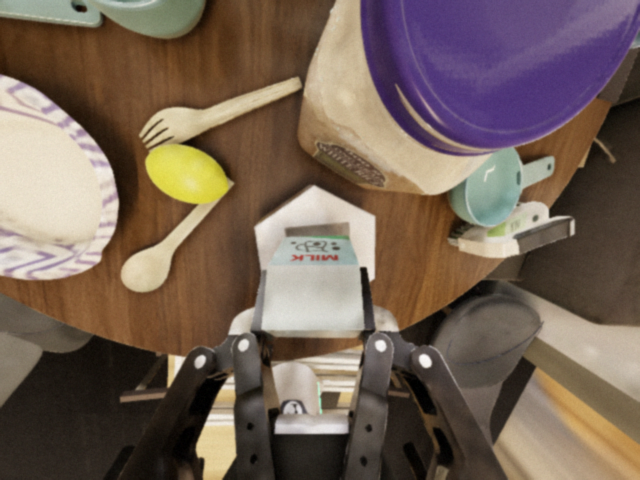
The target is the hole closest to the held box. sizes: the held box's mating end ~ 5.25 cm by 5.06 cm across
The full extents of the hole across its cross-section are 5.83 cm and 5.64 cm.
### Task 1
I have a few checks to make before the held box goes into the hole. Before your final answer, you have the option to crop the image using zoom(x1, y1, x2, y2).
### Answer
zoom(240, 180, 400, 340)
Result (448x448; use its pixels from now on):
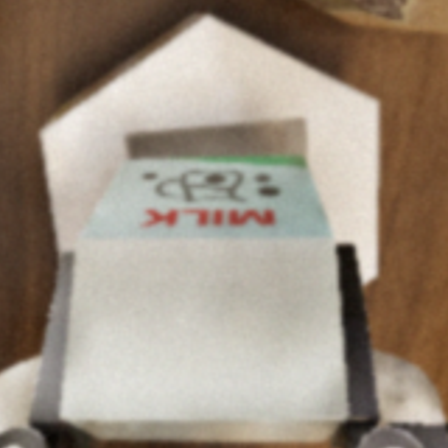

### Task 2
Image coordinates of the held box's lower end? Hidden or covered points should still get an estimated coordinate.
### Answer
(216, 235)

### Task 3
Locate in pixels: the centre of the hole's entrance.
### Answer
(222, 209)

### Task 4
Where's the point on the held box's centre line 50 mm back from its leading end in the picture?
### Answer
(207, 336)

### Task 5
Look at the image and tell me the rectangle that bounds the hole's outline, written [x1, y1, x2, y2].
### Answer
[122, 116, 310, 298]

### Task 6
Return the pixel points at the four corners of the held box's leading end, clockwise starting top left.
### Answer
(122, 158), (304, 153), (303, 307), (137, 310)

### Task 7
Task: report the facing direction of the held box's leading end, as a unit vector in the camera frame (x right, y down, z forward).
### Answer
[0.03, -0.33, 0.94]

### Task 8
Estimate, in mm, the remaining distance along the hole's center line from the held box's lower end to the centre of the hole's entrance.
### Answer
Can't tell exactly at this size: about 6 to 26 mm. A closer look would settle it.

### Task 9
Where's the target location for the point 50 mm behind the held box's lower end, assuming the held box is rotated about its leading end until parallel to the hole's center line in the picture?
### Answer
(246, 321)

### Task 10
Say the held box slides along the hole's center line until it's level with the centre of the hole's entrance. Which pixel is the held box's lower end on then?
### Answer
(210, 216)

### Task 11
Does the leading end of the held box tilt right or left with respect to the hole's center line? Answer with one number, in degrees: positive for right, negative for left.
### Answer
+10

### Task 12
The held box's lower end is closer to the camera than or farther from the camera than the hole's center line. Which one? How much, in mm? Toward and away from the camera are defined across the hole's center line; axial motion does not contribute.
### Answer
Farther, 0.7 mm

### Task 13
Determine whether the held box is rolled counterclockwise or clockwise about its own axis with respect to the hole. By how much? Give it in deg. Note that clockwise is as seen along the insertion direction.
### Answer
Clockwise, 1 degree

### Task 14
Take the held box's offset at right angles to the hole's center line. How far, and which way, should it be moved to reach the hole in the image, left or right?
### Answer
4.5 mm right

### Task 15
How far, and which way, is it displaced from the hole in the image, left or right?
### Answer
4.5 mm left

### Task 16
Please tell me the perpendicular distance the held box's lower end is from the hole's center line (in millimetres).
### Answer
4.5 mm
